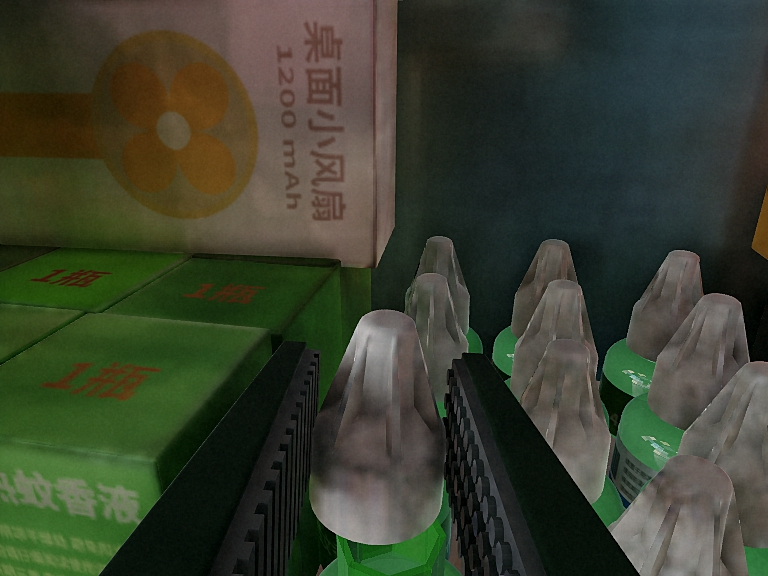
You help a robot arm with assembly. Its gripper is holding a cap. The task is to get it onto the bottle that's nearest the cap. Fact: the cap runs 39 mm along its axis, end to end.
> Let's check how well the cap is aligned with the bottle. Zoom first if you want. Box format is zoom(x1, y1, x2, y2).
zoom(130, 226, 480, 576)
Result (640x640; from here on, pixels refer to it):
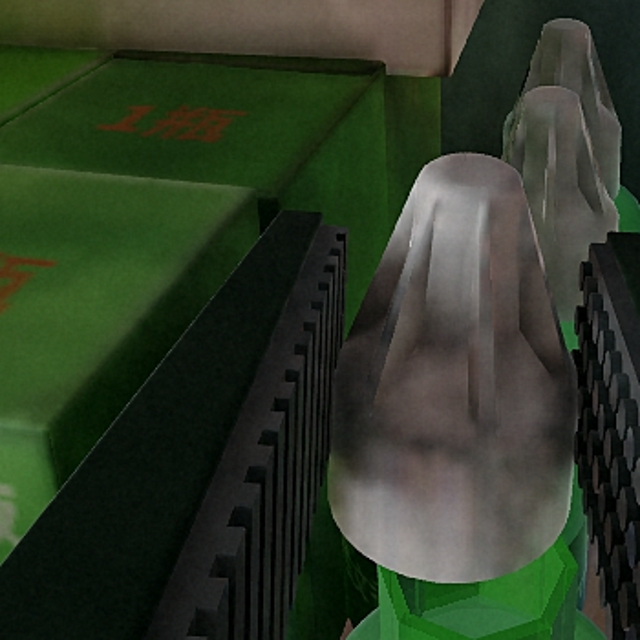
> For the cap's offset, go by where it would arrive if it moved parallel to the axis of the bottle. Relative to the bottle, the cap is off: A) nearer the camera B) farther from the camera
B
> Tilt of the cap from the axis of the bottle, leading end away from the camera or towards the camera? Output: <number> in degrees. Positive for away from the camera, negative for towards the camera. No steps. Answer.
-1
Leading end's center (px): (449, 486)
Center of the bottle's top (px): (477, 563)
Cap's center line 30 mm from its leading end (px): (466, 251)
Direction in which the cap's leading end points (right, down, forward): [-0.06, 0.93, 0.37]
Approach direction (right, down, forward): [0.00, 0.92, 0.38]
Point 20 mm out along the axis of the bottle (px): (477, 413)
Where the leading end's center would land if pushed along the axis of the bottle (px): (449, 517)
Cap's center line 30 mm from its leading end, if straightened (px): (446, 253)
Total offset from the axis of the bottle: 7.1 mm
